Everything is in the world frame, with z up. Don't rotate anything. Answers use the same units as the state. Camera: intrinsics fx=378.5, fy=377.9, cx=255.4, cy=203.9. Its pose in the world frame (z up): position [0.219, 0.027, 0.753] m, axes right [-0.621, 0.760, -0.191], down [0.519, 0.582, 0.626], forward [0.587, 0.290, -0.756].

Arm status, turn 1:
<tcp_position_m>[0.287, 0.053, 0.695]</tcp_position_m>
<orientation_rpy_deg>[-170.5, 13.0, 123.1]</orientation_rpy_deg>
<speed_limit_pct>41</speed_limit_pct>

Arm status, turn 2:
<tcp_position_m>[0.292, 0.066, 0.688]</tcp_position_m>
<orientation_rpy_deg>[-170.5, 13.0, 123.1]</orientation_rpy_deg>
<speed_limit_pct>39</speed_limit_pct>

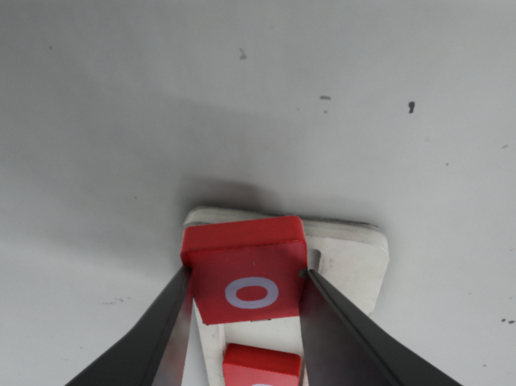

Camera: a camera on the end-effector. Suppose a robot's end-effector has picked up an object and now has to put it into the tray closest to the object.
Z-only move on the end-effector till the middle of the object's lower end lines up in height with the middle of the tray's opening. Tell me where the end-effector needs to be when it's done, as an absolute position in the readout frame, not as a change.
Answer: [0.292, 0.066, 0.683]
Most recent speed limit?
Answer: 39%
